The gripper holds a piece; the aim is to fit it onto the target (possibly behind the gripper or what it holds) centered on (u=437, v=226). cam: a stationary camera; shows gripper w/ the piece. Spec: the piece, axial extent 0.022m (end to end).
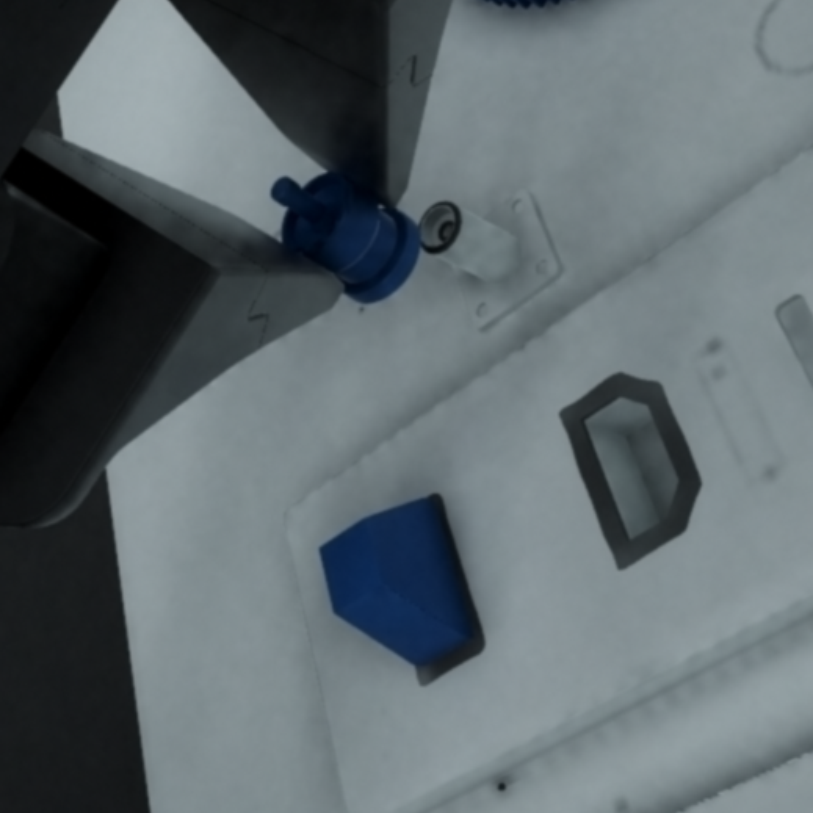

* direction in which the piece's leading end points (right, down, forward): [0.62, 0.46, 0.64]
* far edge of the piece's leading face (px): x=356, y=246
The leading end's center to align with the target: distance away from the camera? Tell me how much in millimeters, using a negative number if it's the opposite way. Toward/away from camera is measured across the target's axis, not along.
-1
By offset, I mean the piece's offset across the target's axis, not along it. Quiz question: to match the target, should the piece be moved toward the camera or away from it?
Toward it
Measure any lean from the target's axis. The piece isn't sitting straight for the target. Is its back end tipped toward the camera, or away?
Away
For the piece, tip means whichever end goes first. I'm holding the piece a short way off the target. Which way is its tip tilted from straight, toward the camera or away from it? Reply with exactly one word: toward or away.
toward
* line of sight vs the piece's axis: 52°
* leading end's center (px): x=384, y=260
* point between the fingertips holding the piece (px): x=345, y=243
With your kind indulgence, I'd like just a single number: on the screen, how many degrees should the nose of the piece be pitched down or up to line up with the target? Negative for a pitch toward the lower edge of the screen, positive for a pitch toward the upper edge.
+8°
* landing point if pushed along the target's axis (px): x=409, y=271
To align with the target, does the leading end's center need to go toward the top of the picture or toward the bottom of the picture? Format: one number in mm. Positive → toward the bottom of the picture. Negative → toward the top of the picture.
-8
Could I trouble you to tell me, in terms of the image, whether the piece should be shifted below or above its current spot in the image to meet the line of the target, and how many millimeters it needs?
Above, 8 mm
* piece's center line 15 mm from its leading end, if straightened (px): x=312, y=227
